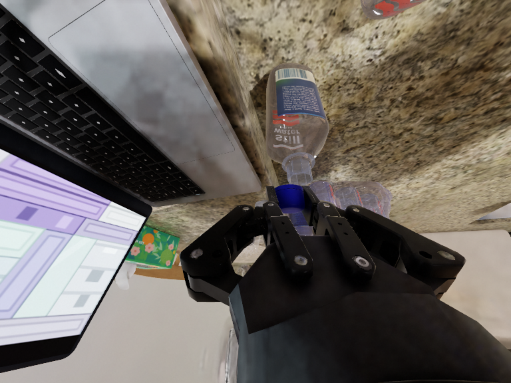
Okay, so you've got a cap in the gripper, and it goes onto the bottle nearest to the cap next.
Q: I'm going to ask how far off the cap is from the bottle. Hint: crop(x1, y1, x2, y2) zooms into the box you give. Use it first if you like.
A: crop(230, 140, 330, 240)
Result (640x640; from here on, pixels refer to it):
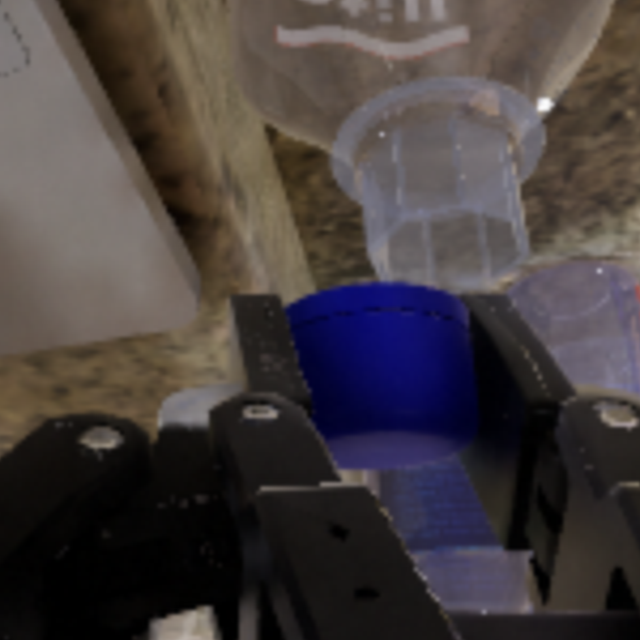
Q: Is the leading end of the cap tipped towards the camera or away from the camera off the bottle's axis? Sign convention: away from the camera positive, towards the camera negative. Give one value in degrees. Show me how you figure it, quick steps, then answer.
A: Leading end at (368, 320)
20 mm back along its center line: (378, 448)
If it were straight, that would be at (377, 438)
The difference has a component of 12.4 px away from the camera
At about 3.12 px/mm, that's 12.4 / 3.12 = 4.0 mm
Its tail end leans asin(4.0 / 20) = 12° that way, so its leading end points towards the camera
So: -12
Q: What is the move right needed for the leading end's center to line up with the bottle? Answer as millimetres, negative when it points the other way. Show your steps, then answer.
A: Leading end at (368, 320), bottle at (448, 252)
Gap along the axis ≈ 6.8 mm
Pushed straight on, it lands at (365, 283)
Its miss has a component of 85.1 px left
Scale that way ≈ 6.77 px/mm
Offset = 85.1 / 6.77 = 12.6 mm
So: 12.6
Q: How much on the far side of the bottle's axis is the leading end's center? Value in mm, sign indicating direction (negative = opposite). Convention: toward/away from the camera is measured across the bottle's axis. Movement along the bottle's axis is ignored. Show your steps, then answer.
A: Leading end at (368, 320), bottle at (448, 252)
Gap along the axis ≈ 6.8 mm
Pushed straight on, it lands at (365, 283)
Its miss has a component of 21.6 px away from the camera
Scale that way ≈ 3.79 px/mm
Offset = 21.6 / 3.79 = 5.7 mm
So: 5.7
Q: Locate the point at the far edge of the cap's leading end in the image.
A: (375, 351)
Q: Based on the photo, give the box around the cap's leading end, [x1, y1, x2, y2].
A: [272, 281, 468, 352]
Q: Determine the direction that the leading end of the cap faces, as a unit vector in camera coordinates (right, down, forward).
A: [0.00, -0.93, 0.36]
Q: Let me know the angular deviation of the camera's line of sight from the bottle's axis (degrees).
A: 54°
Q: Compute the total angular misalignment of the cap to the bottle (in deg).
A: 12°
